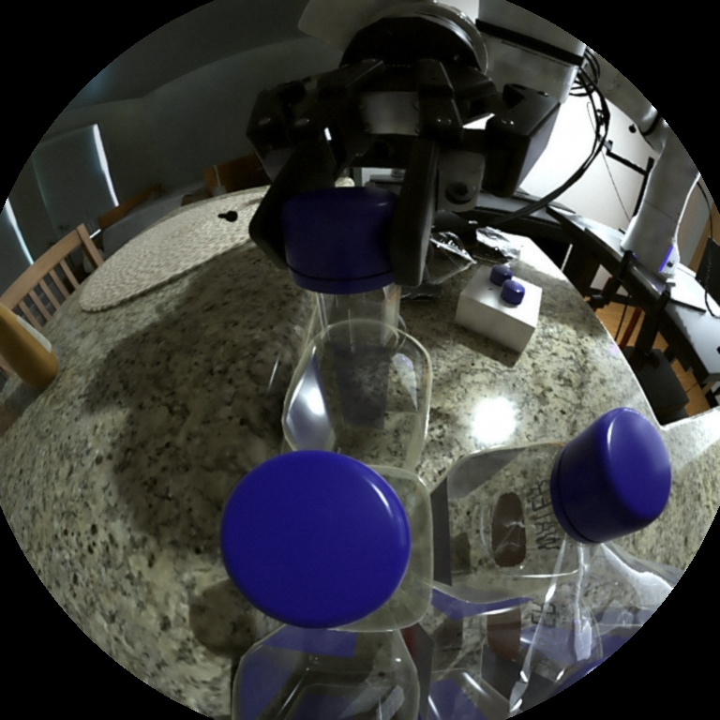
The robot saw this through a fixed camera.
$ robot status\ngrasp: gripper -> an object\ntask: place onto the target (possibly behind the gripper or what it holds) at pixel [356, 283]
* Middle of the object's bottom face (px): (346,265)
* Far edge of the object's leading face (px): (346,245)
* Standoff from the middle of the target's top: 7.1 mm
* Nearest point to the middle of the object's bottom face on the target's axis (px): (355,261)
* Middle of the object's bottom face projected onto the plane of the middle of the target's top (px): (347,287)
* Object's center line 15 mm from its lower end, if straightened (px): (342,213)
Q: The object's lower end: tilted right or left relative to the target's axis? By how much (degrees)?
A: 1° left
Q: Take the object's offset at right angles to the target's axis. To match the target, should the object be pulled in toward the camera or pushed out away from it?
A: Pushed out
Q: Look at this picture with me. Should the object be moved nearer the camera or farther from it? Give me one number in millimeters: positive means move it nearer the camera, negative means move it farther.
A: -1.9 mm
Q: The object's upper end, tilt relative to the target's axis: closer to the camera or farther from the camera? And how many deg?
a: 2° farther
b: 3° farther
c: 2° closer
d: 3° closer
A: b
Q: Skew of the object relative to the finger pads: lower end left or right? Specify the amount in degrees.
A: 0°
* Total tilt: 3°
